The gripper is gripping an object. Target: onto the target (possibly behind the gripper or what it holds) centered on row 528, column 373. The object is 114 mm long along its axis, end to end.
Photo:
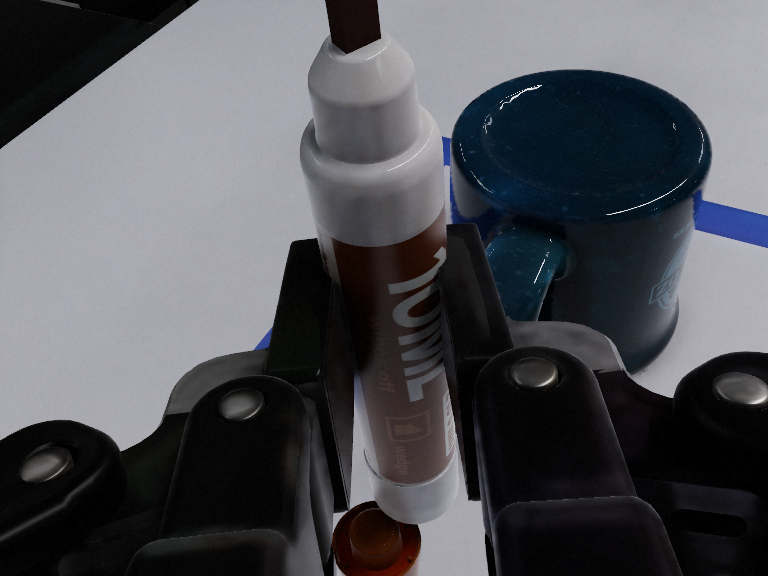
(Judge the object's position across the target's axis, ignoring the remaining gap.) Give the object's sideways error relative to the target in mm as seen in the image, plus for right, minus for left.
+10 mm
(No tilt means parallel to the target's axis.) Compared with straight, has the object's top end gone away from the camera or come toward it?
Toward
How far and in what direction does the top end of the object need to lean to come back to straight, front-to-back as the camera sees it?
4° away from the camera
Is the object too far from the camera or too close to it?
Too far from the camera, by 7 mm.
